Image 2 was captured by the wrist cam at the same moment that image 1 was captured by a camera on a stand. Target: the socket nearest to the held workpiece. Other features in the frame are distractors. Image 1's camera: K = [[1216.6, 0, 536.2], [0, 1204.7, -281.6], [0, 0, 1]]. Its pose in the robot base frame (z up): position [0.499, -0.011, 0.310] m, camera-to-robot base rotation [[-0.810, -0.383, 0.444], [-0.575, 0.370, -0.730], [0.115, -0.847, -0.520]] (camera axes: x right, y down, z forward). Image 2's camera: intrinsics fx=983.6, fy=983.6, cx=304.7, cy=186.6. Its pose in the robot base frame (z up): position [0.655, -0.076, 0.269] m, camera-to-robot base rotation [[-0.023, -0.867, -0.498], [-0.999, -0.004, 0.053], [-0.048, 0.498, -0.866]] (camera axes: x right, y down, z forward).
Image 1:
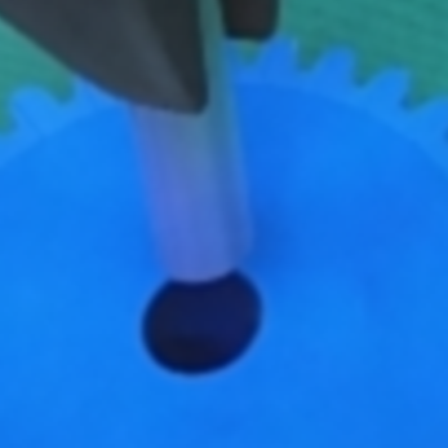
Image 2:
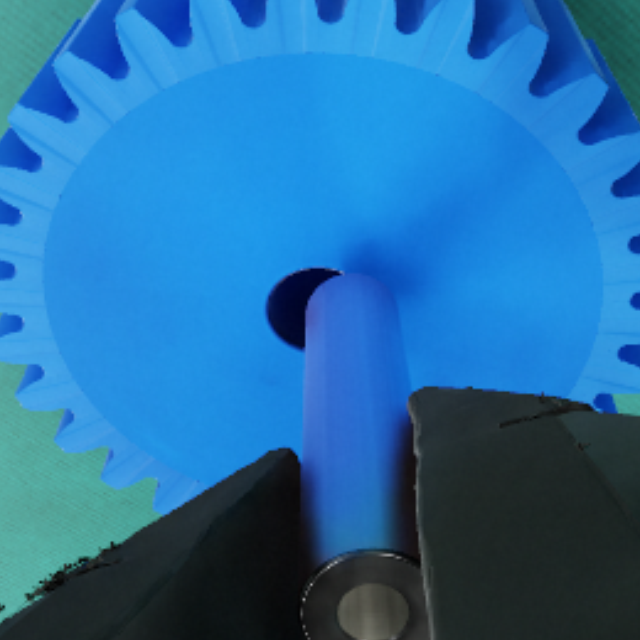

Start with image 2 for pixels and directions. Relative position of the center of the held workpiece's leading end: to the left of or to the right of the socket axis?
right
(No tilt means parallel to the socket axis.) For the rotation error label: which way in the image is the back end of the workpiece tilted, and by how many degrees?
Right, 2°
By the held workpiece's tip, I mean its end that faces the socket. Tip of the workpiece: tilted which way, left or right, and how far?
2° to the left
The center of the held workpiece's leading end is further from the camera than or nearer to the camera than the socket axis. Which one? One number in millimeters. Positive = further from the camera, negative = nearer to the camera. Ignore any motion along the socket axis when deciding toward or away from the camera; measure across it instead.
-4
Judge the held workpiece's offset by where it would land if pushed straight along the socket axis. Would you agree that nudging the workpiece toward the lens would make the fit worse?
Yes
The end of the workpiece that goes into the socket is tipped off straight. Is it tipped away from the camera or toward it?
away
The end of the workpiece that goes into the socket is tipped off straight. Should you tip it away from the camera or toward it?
toward
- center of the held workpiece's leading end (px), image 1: (206, 246)
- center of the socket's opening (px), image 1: (202, 318)
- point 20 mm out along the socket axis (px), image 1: (198, 219)
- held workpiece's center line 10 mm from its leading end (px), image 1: (196, 187)
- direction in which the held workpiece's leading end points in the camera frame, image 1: [0.02, 0.92, 0.40]
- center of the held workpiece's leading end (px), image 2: (352, 314)
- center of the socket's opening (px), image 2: (319, 312)
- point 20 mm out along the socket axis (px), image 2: (313, 413)
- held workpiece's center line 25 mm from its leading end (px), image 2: (359, 419)
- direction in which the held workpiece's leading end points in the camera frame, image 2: [0.01, -0.32, 0.95]
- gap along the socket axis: 6 mm
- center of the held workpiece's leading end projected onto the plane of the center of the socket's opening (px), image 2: (352, 287)
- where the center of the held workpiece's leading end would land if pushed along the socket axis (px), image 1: (207, 273)
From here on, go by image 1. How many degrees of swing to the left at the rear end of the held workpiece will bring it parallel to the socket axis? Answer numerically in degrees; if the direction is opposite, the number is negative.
-5
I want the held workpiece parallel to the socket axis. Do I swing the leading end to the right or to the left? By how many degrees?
5 deg left
